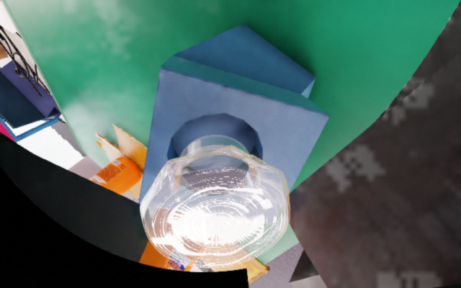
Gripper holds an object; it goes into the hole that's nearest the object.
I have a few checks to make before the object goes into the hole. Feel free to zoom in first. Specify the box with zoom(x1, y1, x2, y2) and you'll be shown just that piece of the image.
zoom(120, 70, 300, 250)
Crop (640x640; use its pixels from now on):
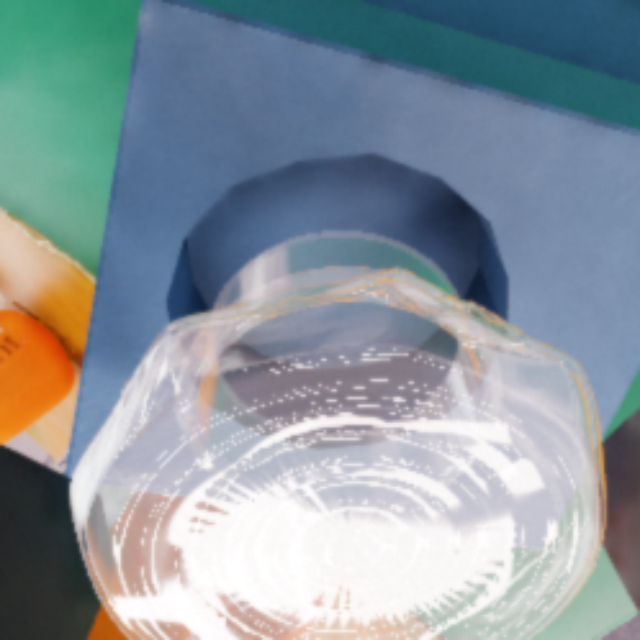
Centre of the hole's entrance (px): [342, 316]
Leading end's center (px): [338, 343]
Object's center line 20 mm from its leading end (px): [344, 428]
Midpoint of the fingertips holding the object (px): [344, 506]
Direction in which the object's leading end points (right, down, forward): [-0.10, -0.51, 0.85]
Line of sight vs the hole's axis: 32 degrees
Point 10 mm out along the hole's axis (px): [344, 349]
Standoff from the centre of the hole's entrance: 8.2 mm
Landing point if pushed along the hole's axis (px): [336, 316]
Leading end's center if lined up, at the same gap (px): [344, 343]

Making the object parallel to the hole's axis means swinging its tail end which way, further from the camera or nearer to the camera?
Nearer

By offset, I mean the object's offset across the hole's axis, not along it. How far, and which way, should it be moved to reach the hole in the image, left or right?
0.9 mm right

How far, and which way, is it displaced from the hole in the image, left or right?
0.9 mm left
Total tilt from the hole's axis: 3 degrees
